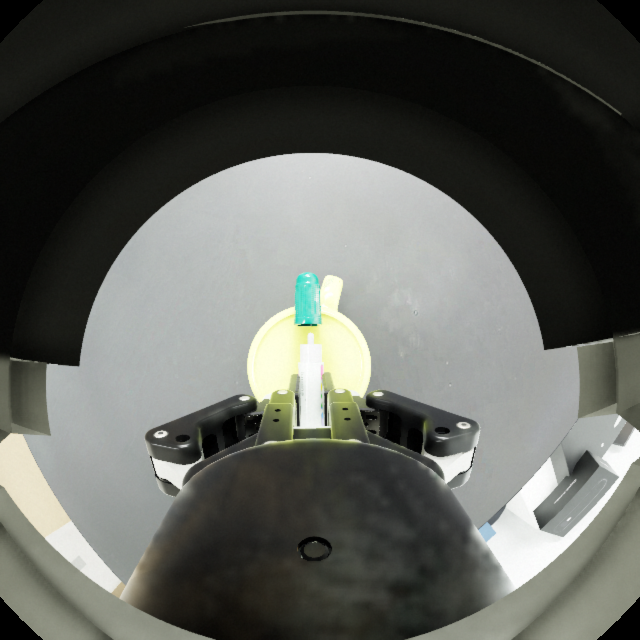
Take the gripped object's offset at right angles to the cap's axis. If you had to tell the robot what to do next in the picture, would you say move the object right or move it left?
I'd say move it left.
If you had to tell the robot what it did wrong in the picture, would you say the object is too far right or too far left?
I'd say it's too far right.
